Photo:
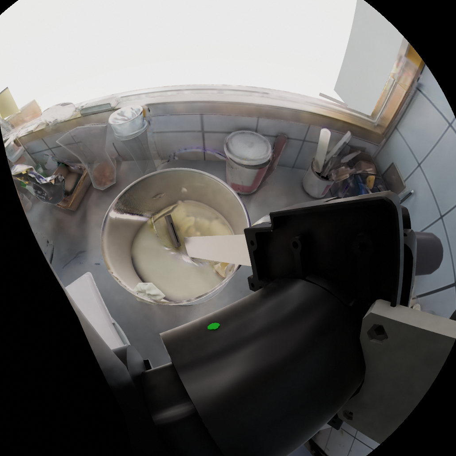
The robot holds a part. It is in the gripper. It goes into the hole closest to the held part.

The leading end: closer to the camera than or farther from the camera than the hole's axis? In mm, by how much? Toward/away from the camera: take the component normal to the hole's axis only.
farther, 16.1 mm
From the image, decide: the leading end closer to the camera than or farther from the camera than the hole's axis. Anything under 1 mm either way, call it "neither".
farther
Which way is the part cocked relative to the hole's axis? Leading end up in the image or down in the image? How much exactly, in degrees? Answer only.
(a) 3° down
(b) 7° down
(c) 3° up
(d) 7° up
c
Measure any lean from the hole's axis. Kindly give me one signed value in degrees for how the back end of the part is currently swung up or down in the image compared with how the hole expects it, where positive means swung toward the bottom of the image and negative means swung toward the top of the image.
+3°
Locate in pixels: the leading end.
(185, 246)
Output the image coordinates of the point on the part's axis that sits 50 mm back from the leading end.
(198, 247)
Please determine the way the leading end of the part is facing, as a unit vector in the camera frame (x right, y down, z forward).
[-0.44, 0.05, 0.90]
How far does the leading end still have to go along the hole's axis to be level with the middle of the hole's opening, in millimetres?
Hard to tell at this size: probably 0 to 16 mm. A closer look would help.
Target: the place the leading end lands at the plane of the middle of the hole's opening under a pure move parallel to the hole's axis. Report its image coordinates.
(184, 246)
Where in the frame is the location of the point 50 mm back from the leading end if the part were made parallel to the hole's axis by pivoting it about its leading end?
(198, 246)
